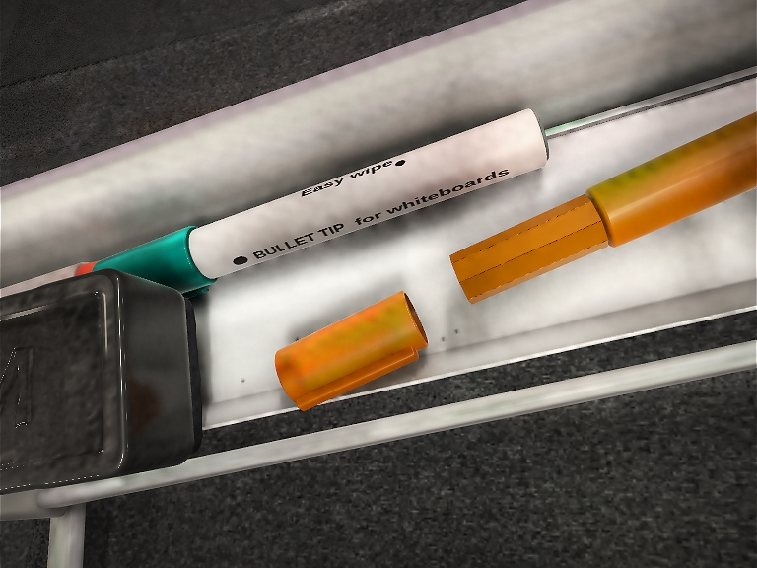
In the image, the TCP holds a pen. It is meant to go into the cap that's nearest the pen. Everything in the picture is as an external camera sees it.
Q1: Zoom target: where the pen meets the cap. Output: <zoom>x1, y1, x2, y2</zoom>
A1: <zoom>360, 120, 660, 420</zoom>
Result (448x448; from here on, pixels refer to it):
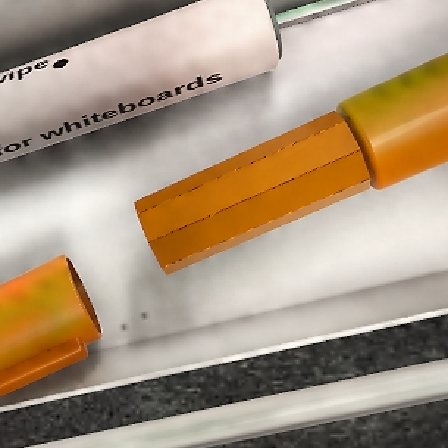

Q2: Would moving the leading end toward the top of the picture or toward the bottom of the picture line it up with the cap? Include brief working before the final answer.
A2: Leading end at (150, 238), cap at (83, 295)
Gap along the axis ≈ 14.7 mm
Pushed straight in, it lands at (73, 273)
Its miss has a component of 24.2 px toward the top of the picture
Scale that way ≈ 5.74 px/mm
Offset = 24.2 / 5.74 = 4.2 mm
Final answer: down

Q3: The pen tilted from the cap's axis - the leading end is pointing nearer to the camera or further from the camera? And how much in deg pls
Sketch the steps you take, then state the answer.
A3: If it were straight, the pen would be seen about 91° from end-on
It's seen about 85° from end-on
Its rear end leans 91 - 85 = 6° nearer to the camera, so its leading end points further from the camera
Final answer: 6° further

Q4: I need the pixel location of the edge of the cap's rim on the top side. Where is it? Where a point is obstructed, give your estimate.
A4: (66, 256)

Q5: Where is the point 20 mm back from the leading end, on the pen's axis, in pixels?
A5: (261, 189)

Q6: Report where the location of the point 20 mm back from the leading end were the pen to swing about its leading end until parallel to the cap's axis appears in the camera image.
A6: (259, 188)

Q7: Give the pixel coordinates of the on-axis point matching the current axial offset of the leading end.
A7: (160, 260)
